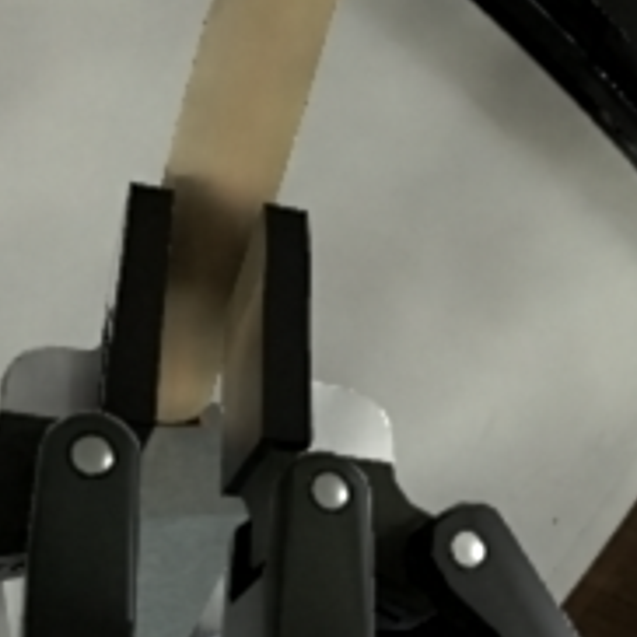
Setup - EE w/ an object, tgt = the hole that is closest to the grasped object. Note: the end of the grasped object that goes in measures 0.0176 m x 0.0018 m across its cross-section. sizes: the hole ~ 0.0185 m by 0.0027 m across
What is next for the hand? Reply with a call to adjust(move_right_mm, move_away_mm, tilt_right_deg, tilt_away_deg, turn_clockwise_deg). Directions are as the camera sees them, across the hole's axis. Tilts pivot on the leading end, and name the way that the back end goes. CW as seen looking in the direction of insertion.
adjust(0.0, -0.2, 1, 1, -20)
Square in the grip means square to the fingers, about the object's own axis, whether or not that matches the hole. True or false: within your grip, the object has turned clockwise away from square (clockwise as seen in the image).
True
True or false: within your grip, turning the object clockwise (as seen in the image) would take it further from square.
True
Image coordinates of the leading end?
(155, 417)
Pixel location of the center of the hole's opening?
(154, 420)
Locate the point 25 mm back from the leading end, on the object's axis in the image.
(181, 322)
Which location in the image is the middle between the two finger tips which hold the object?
(205, 242)
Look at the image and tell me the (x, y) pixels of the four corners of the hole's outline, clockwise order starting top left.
(105, 415), (199, 415), (201, 425), (107, 425)
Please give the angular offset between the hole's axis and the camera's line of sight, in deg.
43
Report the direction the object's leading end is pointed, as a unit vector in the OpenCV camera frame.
[-0.23, 0.69, 0.68]
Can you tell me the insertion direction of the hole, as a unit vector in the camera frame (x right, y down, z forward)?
[-0.24, 0.70, 0.67]
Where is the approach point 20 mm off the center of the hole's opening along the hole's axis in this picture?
(176, 345)
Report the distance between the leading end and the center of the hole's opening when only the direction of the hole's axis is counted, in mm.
1
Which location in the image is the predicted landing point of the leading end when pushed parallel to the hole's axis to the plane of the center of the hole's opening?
(154, 419)
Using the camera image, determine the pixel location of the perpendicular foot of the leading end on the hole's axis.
(155, 418)
